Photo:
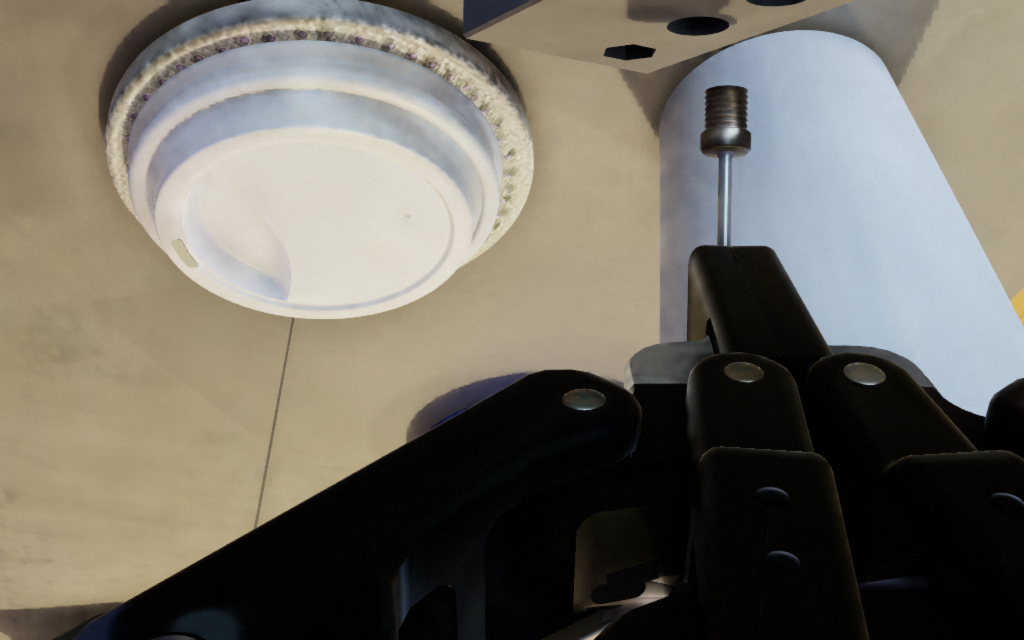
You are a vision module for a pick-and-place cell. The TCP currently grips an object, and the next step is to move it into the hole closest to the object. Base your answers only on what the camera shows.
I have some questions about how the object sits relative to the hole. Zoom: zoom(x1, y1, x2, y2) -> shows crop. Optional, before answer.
zoom(540, 0, 960, 420)
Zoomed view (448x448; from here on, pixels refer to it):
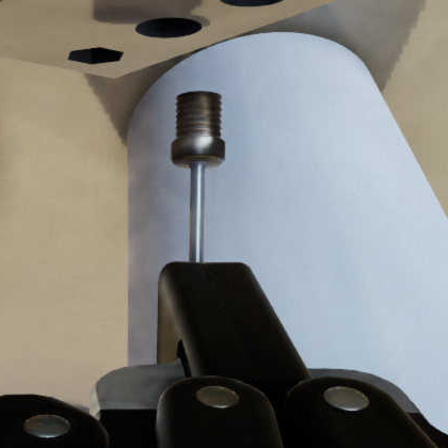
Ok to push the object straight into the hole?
No. Tilt the object's rear end 3° to the far side, pivoting on its leading end. Move the object 4.4 mm left and 1.5 mm to the far side. Then slide it straight in.
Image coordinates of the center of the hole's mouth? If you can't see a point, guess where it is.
[168, 28]
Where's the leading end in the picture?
[198, 98]
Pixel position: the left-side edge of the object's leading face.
[175, 98]
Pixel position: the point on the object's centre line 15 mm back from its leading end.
[197, 200]
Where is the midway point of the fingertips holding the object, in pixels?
[196, 329]
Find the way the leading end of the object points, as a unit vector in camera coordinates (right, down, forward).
[0.04, -0.99, 0.11]
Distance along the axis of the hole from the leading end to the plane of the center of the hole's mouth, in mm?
10.8 mm
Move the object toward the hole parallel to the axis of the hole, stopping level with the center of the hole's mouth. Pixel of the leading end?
[199, 23]
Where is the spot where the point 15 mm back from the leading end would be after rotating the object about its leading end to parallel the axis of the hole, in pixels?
[198, 201]
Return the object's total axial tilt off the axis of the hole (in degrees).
3
